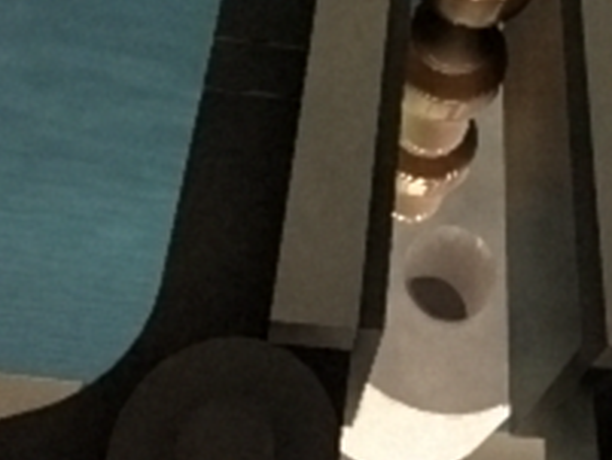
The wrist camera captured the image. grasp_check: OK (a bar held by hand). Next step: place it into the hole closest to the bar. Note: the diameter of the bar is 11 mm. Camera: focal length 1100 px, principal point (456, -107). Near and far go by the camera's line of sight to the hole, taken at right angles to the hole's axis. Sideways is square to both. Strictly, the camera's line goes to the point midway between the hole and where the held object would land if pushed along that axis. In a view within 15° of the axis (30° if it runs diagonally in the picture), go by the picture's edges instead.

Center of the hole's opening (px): (450, 272)
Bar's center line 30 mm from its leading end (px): (446, 57)
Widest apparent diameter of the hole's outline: 98 px
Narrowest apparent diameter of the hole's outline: 92 px
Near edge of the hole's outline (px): (431, 317)
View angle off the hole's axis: 19°
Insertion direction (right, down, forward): [-0.16, 0.57, 0.80]
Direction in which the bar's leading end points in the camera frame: [-0.16, 0.63, 0.76]
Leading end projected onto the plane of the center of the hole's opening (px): (385, 258)
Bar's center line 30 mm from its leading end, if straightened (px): (447, 79)
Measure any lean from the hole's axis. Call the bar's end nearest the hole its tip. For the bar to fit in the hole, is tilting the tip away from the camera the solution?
Yes
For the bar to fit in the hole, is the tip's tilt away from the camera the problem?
No
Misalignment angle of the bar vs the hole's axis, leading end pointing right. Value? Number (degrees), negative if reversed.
+2
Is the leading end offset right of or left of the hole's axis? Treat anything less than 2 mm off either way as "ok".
Left
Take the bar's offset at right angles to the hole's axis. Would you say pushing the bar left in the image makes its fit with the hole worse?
Yes
